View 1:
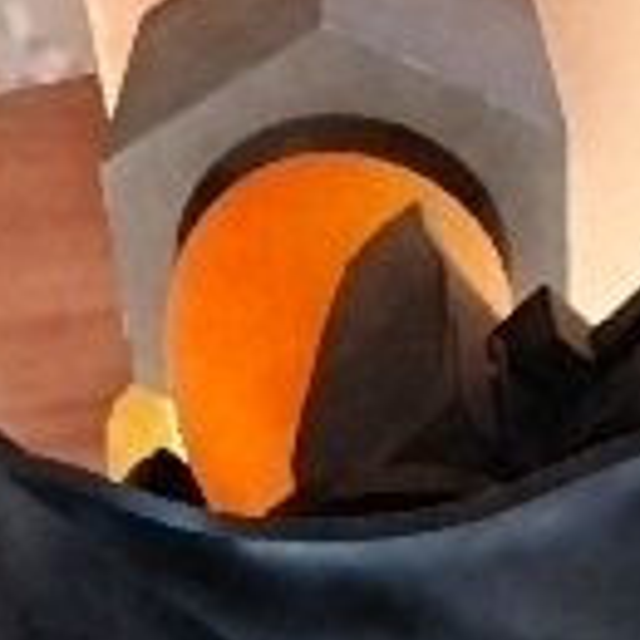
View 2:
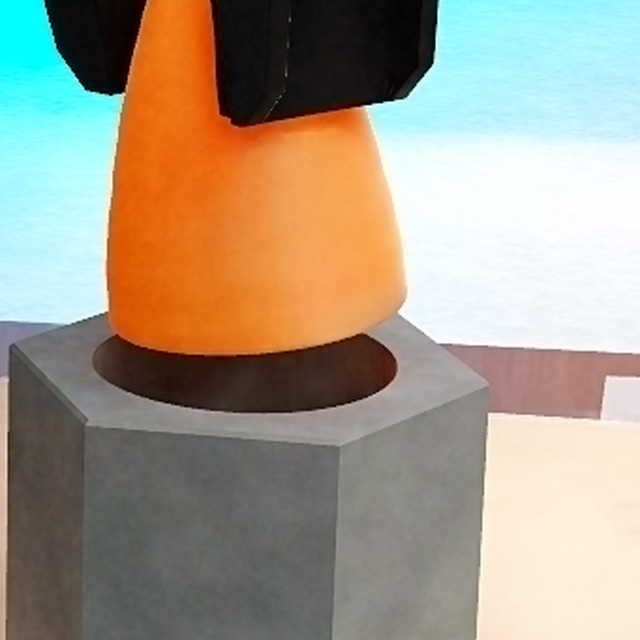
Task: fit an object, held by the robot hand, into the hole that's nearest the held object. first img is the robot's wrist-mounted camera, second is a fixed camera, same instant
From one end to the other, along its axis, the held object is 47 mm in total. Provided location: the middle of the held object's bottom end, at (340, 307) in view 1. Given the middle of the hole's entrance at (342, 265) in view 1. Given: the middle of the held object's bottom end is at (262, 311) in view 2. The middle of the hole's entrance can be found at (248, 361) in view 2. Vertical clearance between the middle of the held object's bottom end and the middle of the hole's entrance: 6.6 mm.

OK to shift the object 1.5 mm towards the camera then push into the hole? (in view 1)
Not yet. Swing the object's tail end 7 degrees away from the camera, pivoting on its leading end. Then make that move, and slide it straight in.
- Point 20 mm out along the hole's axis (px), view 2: (253, 202)
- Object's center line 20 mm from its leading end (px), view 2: (246, 150)
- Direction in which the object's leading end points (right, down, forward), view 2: [0.06, 0.95, 0.30]
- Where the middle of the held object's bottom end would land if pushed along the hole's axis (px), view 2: (260, 362)
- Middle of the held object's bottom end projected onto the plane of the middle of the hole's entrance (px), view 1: (341, 277)
